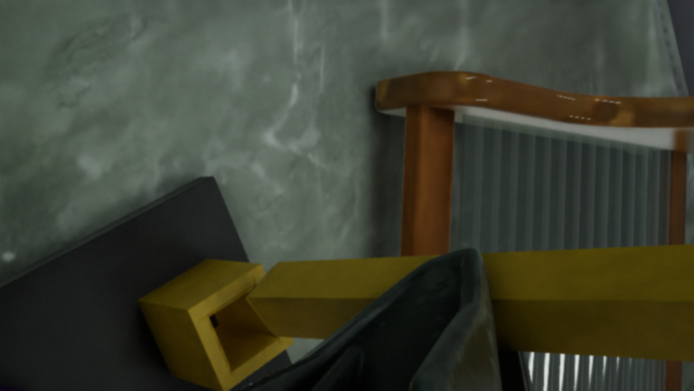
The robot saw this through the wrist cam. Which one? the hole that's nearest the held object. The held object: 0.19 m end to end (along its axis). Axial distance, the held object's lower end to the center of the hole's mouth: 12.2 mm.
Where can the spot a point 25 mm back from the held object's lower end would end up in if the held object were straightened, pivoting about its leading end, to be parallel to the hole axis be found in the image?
[329, 307]
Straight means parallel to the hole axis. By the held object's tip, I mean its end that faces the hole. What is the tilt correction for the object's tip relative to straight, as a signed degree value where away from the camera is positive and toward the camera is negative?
+3°
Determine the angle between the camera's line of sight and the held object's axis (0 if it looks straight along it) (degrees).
38°
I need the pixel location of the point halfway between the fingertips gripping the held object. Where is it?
[427, 314]
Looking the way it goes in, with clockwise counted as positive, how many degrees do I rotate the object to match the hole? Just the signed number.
+14
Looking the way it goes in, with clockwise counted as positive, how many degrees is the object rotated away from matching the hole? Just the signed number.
-14
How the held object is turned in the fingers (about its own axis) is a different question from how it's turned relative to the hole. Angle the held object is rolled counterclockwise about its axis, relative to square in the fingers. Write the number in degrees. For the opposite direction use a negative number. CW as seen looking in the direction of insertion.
5
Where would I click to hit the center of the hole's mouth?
[243, 327]
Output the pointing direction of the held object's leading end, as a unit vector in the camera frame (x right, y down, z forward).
[-0.69, 0.08, 0.72]
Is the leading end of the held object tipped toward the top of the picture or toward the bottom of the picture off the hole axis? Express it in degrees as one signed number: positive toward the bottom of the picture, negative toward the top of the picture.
5
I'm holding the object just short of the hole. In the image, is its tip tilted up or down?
Down
